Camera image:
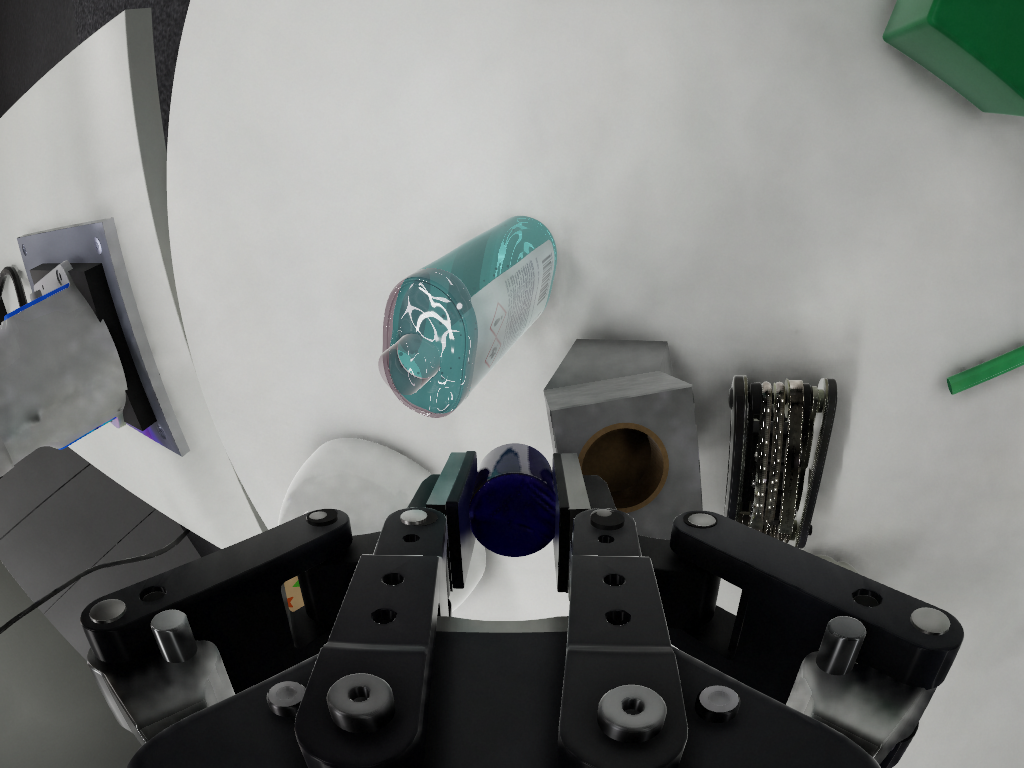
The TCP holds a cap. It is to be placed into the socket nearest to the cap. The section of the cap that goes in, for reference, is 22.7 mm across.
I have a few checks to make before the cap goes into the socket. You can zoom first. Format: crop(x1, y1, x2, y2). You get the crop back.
crop(250, 140, 780, 670)
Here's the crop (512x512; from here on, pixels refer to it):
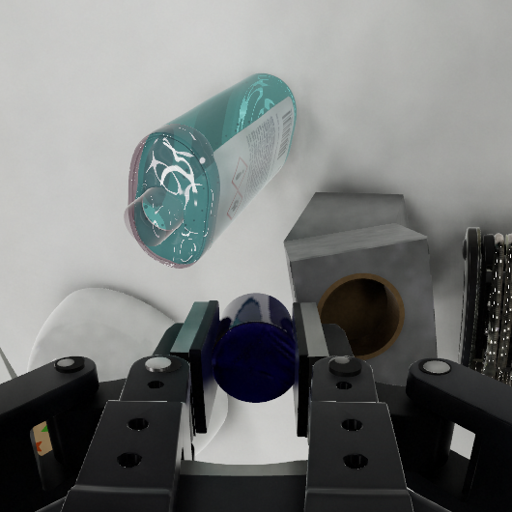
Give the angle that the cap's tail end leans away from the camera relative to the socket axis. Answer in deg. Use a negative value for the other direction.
3
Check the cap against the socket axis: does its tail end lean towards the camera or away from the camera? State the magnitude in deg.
3° away
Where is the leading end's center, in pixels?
x=255, y=327
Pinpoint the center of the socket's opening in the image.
x=360, y=318
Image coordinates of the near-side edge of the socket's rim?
x=349, y=280
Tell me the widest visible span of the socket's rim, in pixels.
81
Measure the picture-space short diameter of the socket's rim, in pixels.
75
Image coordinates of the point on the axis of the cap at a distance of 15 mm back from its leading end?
x=255, y=346
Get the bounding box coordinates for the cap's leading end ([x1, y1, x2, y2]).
[219, 292, 292, 360]
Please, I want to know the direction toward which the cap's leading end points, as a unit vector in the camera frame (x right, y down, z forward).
[0.01, -0.18, 0.98]
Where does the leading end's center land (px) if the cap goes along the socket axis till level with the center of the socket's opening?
x=256, y=319
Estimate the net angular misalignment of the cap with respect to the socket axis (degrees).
3
